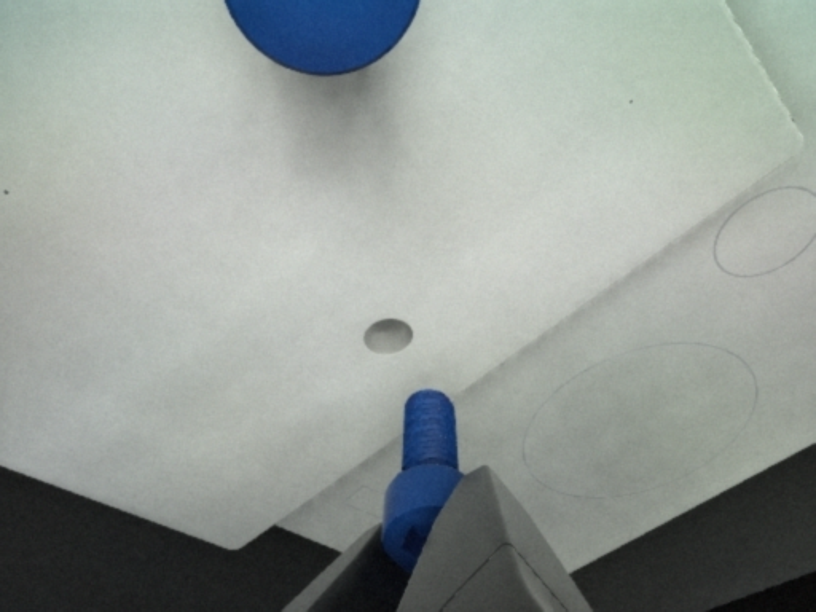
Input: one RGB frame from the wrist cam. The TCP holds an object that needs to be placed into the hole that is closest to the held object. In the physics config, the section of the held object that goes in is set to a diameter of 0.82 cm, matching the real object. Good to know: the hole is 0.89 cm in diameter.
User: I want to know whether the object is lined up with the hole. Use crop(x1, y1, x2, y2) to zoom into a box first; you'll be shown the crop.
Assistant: crop(150, 162, 600, 612)
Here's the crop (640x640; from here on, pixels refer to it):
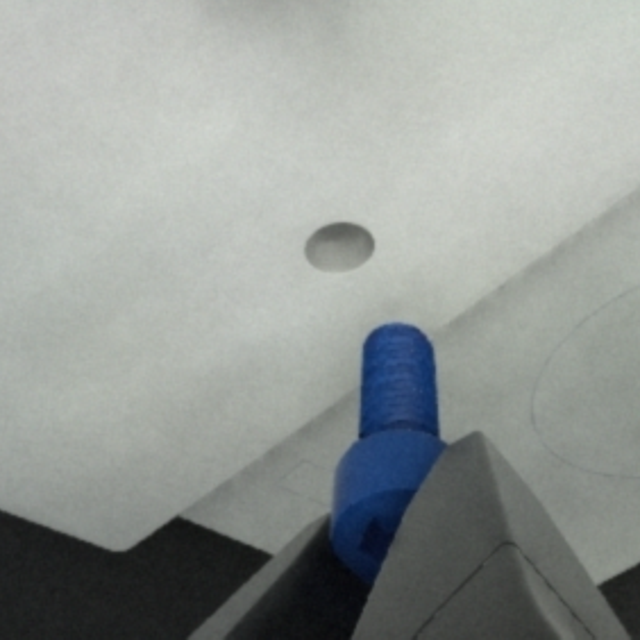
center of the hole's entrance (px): (339, 249)
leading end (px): (398, 351)
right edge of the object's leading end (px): (434, 347)
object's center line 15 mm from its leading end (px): (401, 441)
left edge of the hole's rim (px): (305, 255)
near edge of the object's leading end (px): (394, 321)
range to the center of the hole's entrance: 12.8 cm
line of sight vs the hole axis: 44 deg
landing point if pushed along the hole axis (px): (374, 233)
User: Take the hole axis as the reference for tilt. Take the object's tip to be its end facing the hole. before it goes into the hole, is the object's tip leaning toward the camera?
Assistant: no
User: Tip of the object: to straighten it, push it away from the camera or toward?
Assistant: Toward
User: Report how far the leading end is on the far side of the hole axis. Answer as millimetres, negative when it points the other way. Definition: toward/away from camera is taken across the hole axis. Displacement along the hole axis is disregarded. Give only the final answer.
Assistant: -2
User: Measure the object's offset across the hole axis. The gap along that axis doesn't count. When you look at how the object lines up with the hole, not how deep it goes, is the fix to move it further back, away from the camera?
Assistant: Yes
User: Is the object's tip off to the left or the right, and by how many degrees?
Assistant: The right, 6°
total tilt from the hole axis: 15 deg
